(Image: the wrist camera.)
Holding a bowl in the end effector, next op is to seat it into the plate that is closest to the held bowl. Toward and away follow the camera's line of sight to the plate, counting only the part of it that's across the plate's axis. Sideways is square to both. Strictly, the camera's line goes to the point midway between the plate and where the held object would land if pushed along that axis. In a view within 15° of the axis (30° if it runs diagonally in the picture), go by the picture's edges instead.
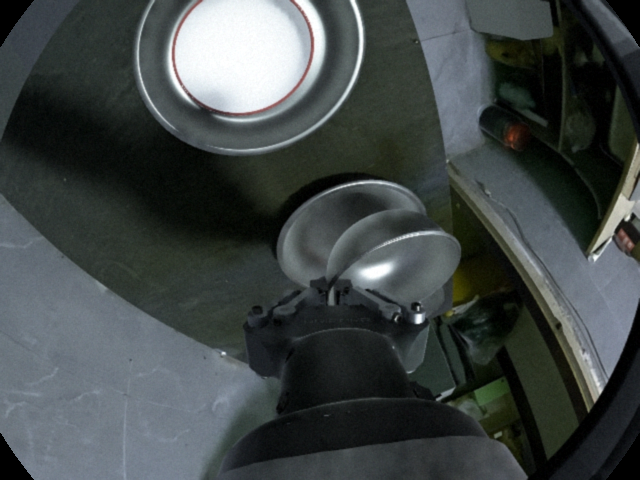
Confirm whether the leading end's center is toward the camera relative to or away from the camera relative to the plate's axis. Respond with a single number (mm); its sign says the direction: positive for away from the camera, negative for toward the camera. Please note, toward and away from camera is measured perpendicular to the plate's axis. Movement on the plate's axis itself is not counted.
-17
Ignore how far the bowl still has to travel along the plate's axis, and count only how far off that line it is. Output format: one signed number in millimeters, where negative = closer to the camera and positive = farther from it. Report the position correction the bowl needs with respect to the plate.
17
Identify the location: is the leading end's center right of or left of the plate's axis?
Right
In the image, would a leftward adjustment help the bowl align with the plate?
Yes
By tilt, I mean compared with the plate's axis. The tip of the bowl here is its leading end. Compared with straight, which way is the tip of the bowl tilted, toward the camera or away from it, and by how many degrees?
Toward the camera, 3°
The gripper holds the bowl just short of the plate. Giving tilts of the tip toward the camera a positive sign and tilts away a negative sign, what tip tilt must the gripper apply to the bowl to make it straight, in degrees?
-3°
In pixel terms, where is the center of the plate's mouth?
[356, 249]
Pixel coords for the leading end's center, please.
[377, 240]
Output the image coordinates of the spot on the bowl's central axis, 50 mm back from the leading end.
[396, 283]
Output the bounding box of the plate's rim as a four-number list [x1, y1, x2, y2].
[282, 186, 424, 291]
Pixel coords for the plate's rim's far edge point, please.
[372, 284]
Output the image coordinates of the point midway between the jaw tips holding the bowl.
[328, 277]
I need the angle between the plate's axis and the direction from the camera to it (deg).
50°
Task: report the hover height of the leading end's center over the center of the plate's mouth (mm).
15 mm
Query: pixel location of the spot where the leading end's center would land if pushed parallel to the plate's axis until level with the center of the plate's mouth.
[373, 230]
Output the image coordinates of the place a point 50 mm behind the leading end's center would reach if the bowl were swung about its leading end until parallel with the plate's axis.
[395, 282]
